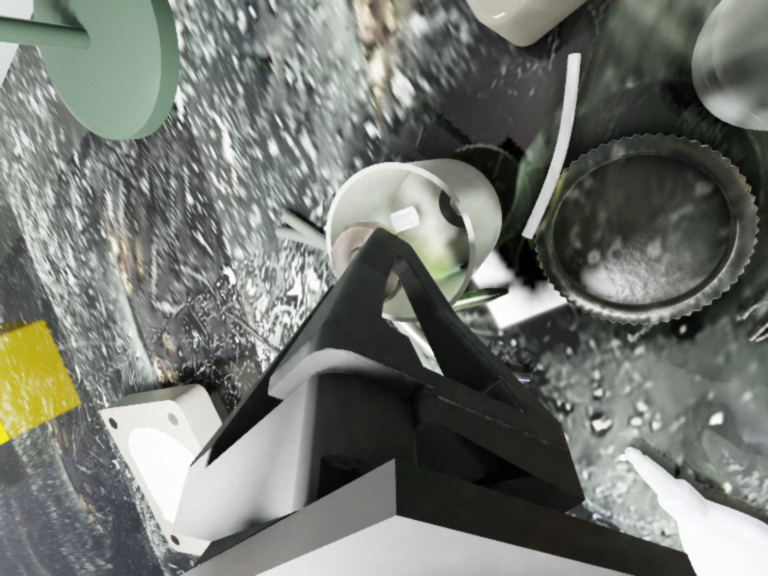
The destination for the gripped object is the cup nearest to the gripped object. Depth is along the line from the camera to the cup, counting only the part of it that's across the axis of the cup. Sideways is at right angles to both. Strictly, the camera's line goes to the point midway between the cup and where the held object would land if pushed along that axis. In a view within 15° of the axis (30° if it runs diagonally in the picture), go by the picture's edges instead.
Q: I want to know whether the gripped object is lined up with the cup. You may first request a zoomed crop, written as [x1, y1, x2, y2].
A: [230, 90, 550, 410]
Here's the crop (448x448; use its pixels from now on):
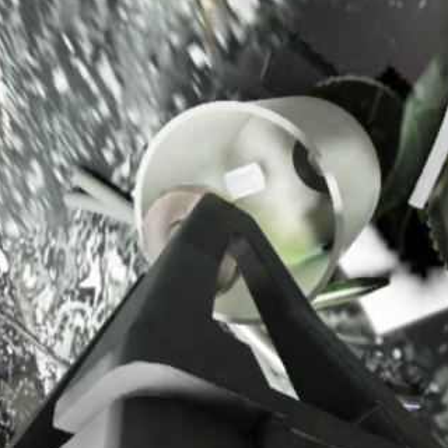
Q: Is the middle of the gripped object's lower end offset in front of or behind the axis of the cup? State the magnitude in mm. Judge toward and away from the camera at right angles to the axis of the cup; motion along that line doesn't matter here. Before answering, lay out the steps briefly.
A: Leading end at (198, 240), cup at (231, 219)
Gap along the axis ≈ 5.1 mm
Pushed straight in, it lands at (207, 234)
Its miss has a component of 27.8 px away from the viewer
Scale that way ≈ 3.25 px/mm
Offset = 27.8 / 3.25 = 8.6 mm
Answer: 8.6 mm behind
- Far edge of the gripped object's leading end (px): (158, 263)
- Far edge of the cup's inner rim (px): (157, 263)
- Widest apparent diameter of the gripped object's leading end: 118 px
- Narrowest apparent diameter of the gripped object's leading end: 98 px
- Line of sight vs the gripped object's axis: 34 deg
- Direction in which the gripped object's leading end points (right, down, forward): [0.47, -0.31, 0.83]
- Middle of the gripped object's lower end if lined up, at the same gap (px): (222, 224)
